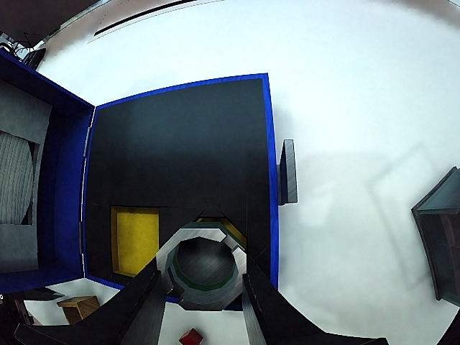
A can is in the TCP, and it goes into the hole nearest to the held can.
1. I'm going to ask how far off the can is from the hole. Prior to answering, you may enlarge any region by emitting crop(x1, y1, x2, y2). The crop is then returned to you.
crop(170, 180, 290, 300)
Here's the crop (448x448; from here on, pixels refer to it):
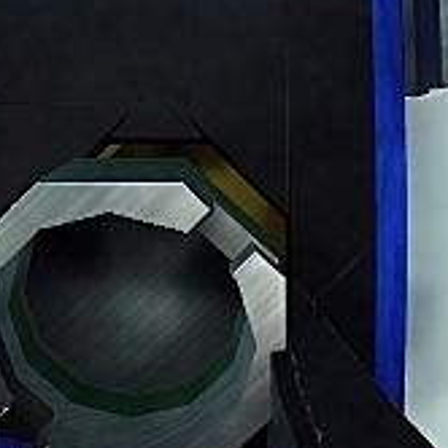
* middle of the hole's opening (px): [156, 268]
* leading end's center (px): [134, 285]
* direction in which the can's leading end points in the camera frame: [-0.03, 0.14, 0.99]
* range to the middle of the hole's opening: 13.7 cm
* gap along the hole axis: 12 mm
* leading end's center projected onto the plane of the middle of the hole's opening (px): [154, 271]
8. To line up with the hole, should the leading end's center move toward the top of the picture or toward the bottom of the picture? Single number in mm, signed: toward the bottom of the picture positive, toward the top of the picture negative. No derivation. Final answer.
0
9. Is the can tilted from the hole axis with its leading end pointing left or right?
left
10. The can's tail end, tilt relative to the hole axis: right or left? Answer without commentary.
right
